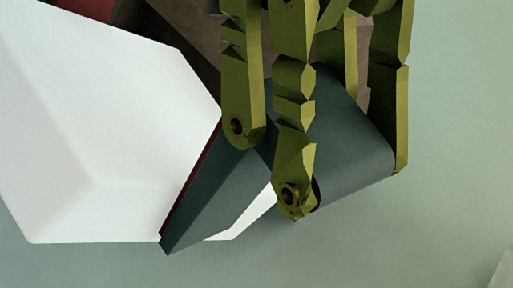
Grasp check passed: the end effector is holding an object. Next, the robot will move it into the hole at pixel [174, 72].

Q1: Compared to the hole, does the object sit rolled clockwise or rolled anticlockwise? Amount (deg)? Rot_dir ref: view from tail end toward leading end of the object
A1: clockwise, 9.8°
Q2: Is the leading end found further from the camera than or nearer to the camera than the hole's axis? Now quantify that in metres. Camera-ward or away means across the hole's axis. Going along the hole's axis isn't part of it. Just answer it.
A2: nearer, 0.0144 m
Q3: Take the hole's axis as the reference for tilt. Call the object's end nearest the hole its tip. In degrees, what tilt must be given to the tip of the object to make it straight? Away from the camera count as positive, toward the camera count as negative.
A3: -13.7°
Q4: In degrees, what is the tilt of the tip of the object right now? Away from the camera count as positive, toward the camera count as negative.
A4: +13.7°
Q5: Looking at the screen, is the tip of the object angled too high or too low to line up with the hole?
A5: Too low
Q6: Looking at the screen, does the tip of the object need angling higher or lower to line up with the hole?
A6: Higher
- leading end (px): (204, 142)
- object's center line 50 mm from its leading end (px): (122, 127)
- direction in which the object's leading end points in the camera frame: [0.43, 0.08, 0.90]
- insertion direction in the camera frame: [0.60, -0.14, 0.79]
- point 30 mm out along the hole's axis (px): (112, 80)
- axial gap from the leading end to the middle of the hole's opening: 0.0070 m
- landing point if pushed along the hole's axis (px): (217, 139)
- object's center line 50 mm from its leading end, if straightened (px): (96, 166)
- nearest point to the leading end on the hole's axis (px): (160, 74)
